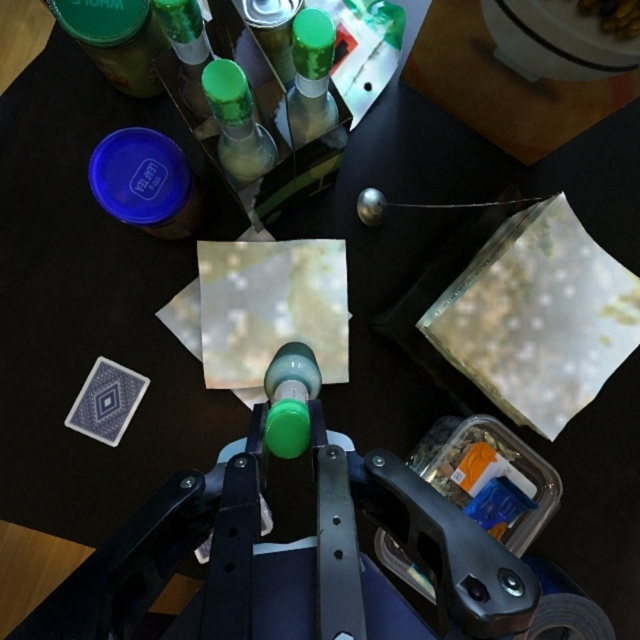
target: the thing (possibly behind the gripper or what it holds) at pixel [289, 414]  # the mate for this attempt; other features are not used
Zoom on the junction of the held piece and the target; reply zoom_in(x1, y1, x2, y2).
zoom_in(260, 370, 360, 470)
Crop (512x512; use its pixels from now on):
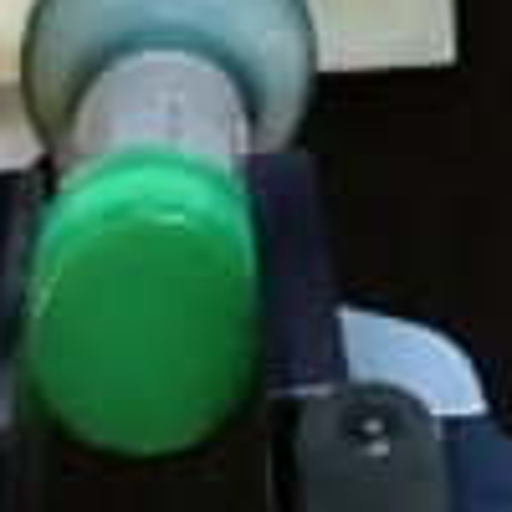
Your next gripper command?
Move the held piece 2.4 mm toward the viewer. Then slide it straight on.
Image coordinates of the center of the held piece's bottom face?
(151, 255)
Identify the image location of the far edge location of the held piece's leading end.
(140, 367)
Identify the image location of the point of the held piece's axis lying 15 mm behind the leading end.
(145, 314)
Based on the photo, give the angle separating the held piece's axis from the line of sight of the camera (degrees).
22 degrees
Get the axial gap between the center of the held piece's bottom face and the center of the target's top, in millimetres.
2.0 mm
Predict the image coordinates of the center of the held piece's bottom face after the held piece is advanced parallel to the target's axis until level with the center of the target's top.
(151, 247)
